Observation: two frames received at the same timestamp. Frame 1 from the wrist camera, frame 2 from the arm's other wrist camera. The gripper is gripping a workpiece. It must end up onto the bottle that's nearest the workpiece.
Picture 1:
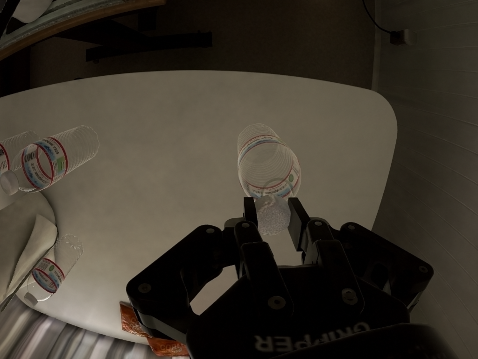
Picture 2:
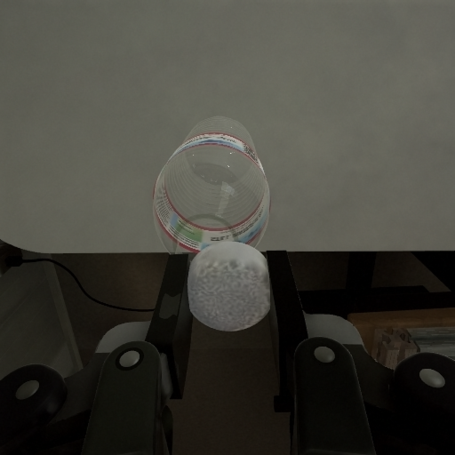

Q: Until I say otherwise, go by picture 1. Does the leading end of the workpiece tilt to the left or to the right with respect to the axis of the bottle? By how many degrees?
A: 0°
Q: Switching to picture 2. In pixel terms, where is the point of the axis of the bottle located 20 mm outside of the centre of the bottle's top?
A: [199, 288]
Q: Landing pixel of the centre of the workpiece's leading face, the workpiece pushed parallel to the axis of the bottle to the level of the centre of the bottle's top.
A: [229, 253]
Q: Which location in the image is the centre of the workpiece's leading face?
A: [229, 277]
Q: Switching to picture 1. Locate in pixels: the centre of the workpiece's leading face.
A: [269, 211]
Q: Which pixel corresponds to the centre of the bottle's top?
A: [279, 199]
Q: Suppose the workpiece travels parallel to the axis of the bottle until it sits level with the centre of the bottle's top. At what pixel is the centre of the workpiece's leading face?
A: [266, 200]
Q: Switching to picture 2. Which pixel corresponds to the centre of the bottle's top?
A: [203, 257]
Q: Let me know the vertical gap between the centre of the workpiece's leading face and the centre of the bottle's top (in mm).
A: 17 mm
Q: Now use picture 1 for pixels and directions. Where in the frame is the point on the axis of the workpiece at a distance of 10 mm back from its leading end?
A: [271, 219]
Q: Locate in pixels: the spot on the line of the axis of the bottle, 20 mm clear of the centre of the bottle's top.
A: [284, 211]
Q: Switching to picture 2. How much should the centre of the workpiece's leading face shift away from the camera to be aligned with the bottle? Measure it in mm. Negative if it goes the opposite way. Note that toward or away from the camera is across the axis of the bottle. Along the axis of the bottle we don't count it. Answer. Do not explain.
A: 3
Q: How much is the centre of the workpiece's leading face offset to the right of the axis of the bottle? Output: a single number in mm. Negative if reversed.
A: 10
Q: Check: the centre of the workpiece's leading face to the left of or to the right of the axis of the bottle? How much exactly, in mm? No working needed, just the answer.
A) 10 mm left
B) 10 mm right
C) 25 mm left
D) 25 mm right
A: B
